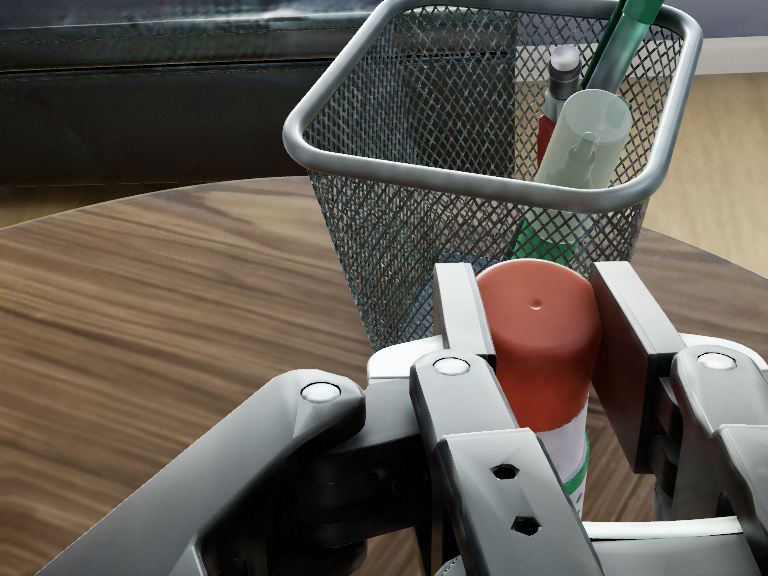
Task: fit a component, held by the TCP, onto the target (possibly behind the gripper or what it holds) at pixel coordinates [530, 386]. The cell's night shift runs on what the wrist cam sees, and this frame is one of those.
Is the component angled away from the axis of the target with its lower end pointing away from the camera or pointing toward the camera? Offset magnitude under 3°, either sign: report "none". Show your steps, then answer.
Lower end at (521, 379)
20 mm back along its center line: (534, 309)
If it were straight, that would be at (523, 307)
The difference has a component of 1.1 px toward the camera
At about 3.91 px/mm, that's 1.1 / 3.91 = 0.3 mm
Its top leans asin(0.3 / 20) = 1° that way, so its lower end points away from the camera
Final answer: none
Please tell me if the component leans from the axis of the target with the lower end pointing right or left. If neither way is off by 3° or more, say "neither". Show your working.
Lower end at (521, 379)
20 mm back along its center line: (534, 309)
If it were straight, that would be at (523, 307)
The difference has a component of 10.8 px right
At about 5.57 px/mm, that's 10.8 / 5.57 = 1.9 mm
Its top leans asin(1.9 / 20) = 5° that way, so its lower end points left
Final answer: left
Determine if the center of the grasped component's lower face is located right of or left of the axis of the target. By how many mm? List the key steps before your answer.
Lower end at (521, 379), target at (530, 386)
Gap along the axis ≈ 5.2 mm
Pushed straight on, it lands at (520, 395)
Its miss has a component of 9.4 px left
Scale that way ≈ 5.01 px/mm
Offset = 9.4 / 5.01 = 1.9 mm
Final answer: left, 1.9 mm
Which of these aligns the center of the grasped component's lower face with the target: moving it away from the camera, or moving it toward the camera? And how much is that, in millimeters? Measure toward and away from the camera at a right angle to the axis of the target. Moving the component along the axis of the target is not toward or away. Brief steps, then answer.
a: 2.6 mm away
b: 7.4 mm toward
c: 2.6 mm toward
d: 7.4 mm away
Lower end at (521, 379), target at (530, 386)
Gap along the axis ≈ 5.2 mm
Pushed straight on, it lands at (520, 395)
Its miss has a component of 10.0 px toward the camera
Scale that way ≈ 3.84 px/mm
Offset = 10.0 / 3.84 = 2.6 mm
Final answer: a
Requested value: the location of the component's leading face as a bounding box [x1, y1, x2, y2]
[454, 329, 587, 433]
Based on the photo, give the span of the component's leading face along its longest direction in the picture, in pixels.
135 px
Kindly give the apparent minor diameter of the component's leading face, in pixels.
102 px
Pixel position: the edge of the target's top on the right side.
(589, 389)
